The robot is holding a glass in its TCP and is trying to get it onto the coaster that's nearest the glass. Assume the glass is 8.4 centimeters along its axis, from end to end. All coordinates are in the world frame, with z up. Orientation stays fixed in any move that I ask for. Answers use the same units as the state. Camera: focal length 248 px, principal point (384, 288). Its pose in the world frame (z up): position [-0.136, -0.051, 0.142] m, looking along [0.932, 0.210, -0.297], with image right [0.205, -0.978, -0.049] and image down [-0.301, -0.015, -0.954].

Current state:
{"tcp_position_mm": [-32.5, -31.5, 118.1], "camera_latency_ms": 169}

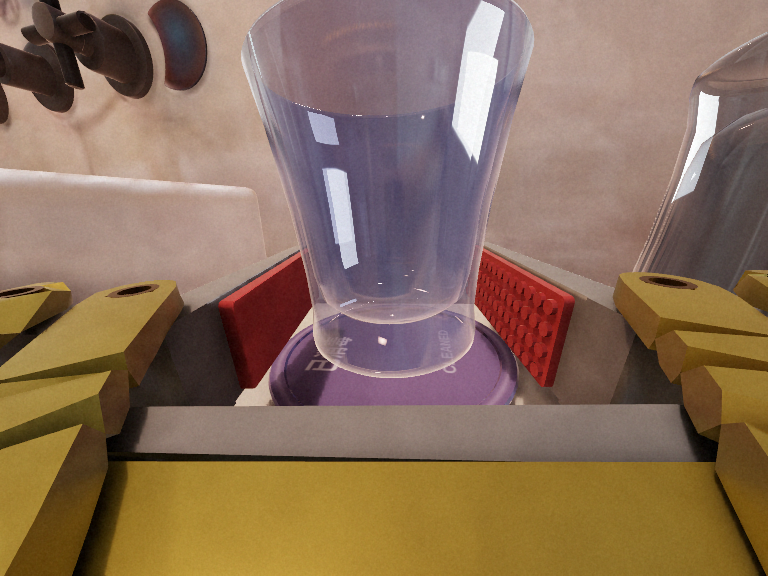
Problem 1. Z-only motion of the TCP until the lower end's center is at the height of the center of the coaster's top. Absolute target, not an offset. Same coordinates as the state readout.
[-32.5, -31.5, 113.9]
